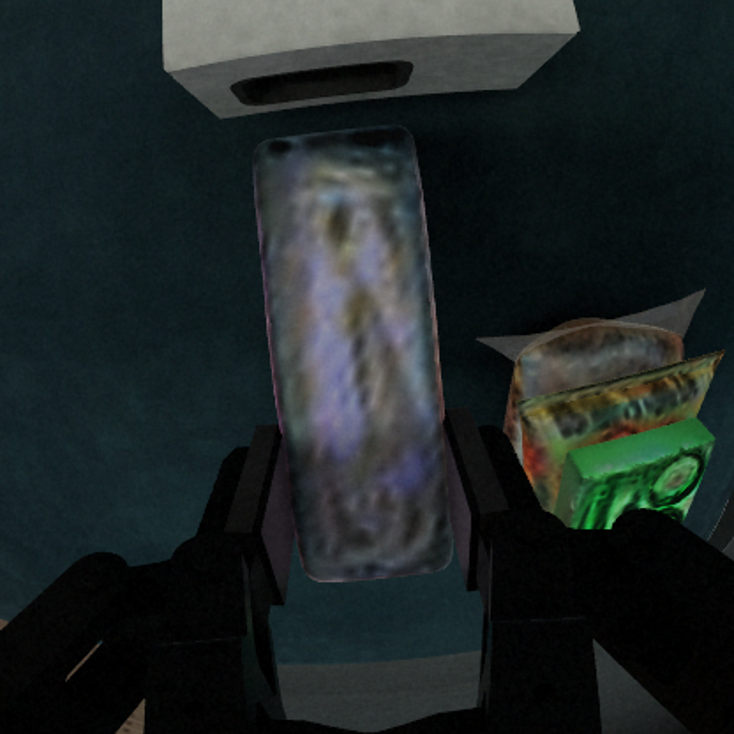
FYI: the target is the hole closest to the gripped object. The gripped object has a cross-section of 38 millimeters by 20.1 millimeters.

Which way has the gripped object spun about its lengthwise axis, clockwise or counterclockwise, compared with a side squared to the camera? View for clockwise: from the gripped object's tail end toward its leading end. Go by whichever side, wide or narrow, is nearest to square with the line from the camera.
counterclockwise
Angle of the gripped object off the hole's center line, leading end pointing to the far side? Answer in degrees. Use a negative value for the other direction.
11
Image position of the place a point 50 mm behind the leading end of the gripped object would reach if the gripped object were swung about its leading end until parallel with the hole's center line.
(354, 343)
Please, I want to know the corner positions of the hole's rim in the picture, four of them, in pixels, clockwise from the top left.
(236, 82), (404, 61), (396, 88), (254, 105)
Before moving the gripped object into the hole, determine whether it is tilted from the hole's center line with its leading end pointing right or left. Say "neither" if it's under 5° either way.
neither
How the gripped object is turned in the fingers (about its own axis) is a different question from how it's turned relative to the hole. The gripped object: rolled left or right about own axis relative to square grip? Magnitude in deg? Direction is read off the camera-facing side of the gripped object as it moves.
left, 1°
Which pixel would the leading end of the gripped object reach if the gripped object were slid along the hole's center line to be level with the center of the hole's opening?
(325, 83)
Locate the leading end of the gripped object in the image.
(331, 140)
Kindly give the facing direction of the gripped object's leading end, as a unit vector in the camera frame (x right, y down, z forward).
[-0.11, -0.98, 0.15]
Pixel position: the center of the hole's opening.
(322, 84)
